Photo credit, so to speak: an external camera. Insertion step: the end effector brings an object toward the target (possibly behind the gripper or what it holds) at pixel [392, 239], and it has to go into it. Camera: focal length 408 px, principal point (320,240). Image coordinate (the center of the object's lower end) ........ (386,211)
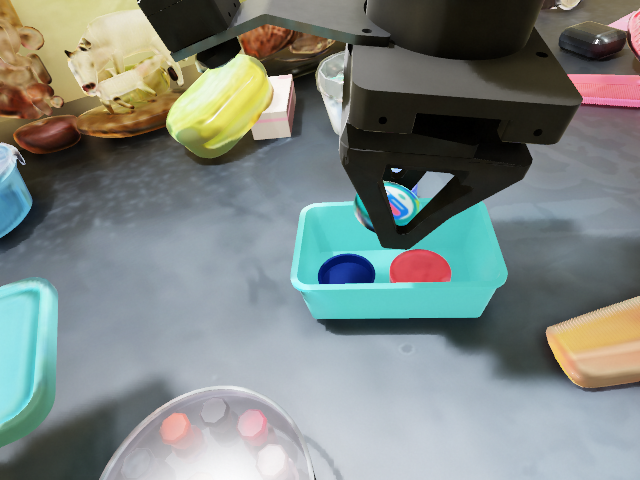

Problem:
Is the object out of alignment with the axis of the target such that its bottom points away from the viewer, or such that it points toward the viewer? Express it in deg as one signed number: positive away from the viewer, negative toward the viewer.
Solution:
3
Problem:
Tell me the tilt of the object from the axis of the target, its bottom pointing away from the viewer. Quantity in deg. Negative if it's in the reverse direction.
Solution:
3
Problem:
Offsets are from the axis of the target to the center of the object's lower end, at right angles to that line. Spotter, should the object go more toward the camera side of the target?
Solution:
Yes
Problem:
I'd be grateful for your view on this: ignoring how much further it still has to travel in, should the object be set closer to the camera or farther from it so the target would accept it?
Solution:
closer
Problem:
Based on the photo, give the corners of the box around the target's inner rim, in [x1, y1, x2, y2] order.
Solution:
[295, 199, 503, 285]
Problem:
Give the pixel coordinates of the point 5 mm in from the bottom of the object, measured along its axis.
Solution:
(389,204)
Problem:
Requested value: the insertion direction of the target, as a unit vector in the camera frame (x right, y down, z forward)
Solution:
[0.12, 0.71, 0.70]
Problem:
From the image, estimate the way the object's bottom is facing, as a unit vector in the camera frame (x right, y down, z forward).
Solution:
[-0.15, 0.65, 0.75]
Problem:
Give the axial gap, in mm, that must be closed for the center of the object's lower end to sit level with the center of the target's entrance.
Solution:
15.9 mm
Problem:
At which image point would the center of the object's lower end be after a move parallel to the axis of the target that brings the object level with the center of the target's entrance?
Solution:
(386,232)
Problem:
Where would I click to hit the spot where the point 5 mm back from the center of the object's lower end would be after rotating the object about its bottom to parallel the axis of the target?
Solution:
(386,204)
